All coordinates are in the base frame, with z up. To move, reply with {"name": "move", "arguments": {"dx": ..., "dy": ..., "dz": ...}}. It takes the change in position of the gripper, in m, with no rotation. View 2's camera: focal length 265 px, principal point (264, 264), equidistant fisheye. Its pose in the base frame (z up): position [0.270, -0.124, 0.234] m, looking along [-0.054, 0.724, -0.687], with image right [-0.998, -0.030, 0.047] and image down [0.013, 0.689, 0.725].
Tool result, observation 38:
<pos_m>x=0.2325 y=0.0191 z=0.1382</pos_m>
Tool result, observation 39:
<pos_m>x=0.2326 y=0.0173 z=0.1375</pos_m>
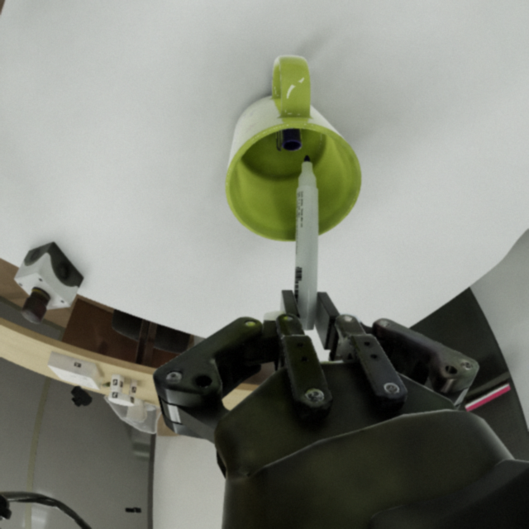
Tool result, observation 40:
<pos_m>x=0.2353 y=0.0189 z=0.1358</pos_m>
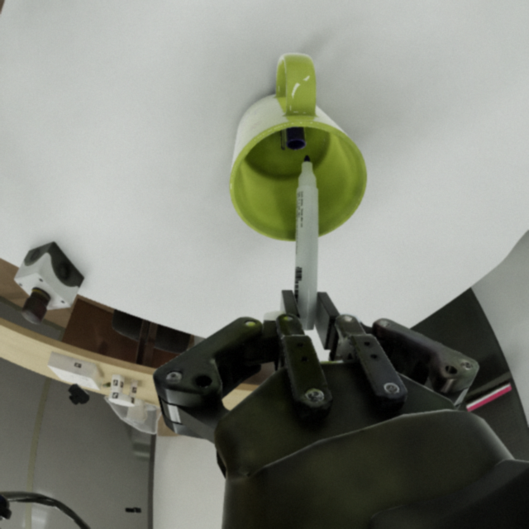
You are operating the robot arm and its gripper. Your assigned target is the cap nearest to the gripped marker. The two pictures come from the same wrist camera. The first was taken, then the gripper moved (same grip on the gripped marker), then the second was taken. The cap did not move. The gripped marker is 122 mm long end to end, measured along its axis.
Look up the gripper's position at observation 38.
x=0.2325 y=0.0191 z=0.1382
